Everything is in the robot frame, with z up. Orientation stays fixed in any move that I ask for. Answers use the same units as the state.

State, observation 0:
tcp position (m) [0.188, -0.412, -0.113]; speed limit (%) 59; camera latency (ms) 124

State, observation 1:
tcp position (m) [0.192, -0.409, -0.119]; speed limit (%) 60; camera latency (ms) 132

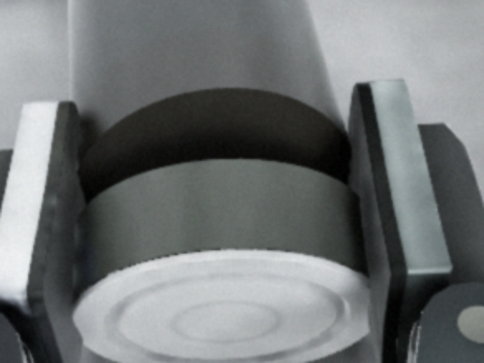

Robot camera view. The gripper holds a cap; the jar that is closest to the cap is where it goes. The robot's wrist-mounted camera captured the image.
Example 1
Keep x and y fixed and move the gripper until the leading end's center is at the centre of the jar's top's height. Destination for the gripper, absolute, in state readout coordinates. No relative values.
[0.192, -0.409, -0.126]
